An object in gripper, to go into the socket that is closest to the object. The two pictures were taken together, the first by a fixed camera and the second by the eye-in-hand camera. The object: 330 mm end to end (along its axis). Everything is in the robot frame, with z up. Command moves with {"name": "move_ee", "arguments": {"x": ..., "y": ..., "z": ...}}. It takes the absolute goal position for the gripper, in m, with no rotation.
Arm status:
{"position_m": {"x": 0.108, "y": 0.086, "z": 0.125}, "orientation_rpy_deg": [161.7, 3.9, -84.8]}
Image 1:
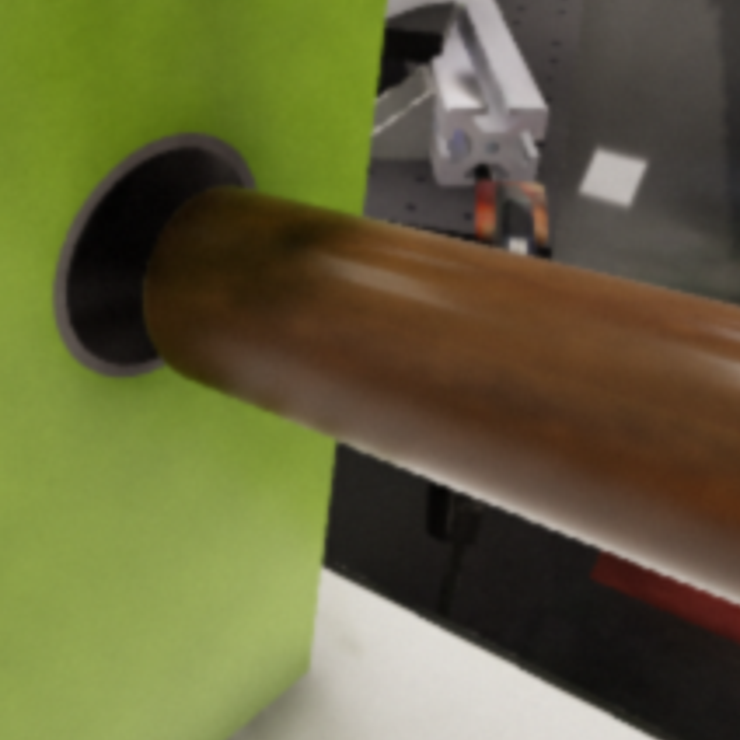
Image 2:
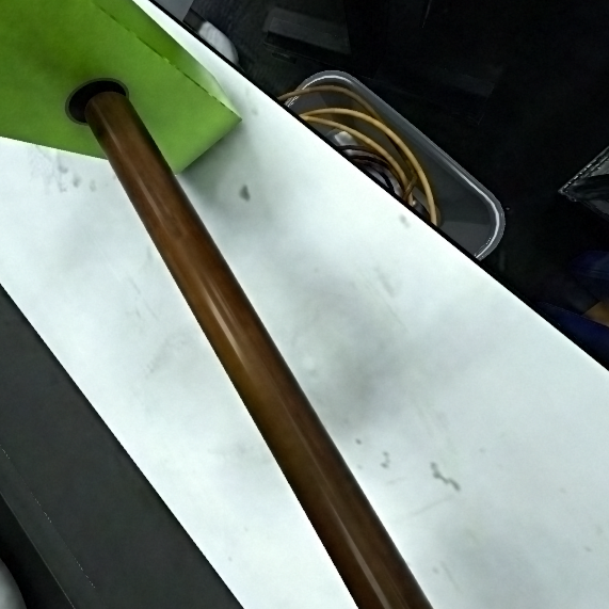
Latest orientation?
[161.7, 3.9, -84.8]

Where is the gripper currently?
{"x": 0.108, "y": 0.086, "z": 0.125}
